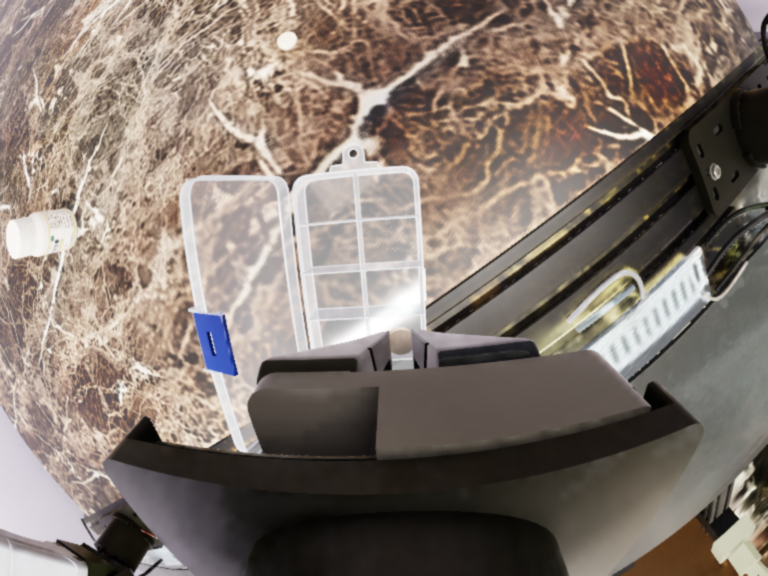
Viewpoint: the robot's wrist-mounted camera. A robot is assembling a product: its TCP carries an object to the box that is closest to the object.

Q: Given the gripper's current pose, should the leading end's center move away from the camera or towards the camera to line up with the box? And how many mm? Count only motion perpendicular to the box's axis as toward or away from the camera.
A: Towards, 10 mm
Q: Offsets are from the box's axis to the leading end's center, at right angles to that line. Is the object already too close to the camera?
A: No
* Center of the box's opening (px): [393, 292]
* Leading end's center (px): [400, 338]
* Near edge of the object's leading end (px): [400, 325]
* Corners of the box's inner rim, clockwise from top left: [361, 271], [421, 267], [423, 313], [365, 317]
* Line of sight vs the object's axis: 32 degrees
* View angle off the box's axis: 15 degrees
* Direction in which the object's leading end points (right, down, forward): [-0.01, -0.39, 0.92]
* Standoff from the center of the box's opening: 34 mm
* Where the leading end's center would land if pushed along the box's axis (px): [399, 312]
